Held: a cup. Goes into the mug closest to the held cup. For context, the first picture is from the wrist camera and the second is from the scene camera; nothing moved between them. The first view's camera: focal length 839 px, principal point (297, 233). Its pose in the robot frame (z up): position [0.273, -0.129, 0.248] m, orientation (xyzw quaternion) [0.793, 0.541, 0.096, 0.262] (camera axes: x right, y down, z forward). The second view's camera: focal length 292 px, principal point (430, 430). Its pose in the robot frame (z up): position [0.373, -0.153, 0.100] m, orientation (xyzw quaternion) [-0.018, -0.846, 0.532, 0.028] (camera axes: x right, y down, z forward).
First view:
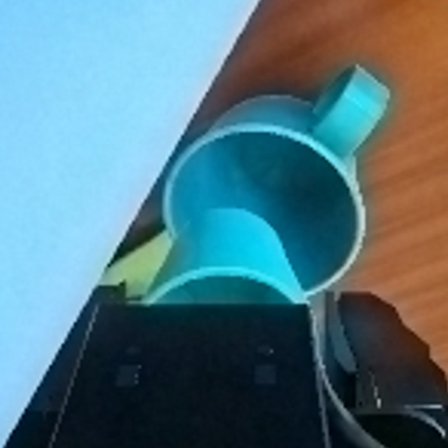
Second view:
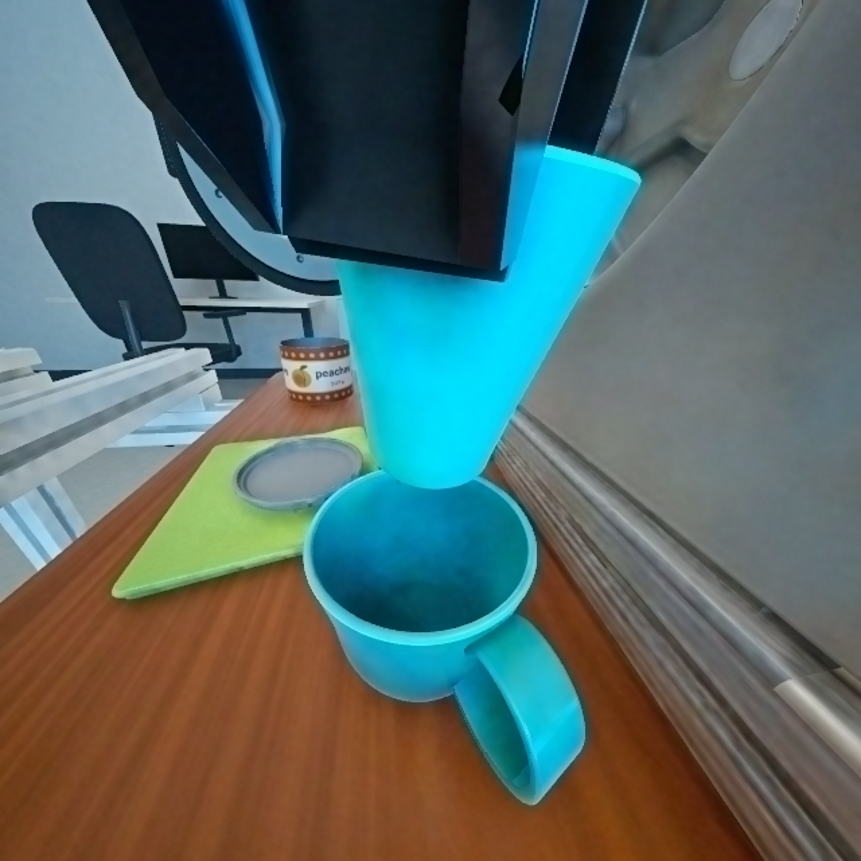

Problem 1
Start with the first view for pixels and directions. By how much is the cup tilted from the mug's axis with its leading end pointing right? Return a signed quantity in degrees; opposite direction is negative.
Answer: -7

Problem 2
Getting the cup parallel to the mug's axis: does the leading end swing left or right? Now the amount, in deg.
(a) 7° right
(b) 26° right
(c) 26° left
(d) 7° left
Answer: a

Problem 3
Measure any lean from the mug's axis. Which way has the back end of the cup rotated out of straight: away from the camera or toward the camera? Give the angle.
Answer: Toward the camera, 13°

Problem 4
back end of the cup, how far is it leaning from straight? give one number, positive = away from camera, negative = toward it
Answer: -13°

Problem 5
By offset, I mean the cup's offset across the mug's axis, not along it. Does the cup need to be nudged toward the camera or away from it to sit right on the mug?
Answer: Toward it

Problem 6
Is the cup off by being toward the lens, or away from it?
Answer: Away from the lens, 2.5 mm.
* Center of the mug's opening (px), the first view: (261, 219)
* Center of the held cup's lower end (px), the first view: (227, 259)
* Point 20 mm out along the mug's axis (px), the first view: (248, 257)
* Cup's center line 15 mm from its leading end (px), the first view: (226, 282)
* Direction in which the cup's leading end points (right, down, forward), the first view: [-0.07, -0.37, 0.93]
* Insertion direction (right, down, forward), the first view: [0.13, -0.52, 0.84]
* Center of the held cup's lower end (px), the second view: (428, 443)
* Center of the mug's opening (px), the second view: (421, 522)
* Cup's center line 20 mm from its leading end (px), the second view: (440, 373)
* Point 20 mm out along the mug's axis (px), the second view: (423, 457)
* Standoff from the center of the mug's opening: 20.4 mm
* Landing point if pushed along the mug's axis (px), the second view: (427, 507)
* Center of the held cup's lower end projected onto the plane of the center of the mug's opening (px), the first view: (241, 220)
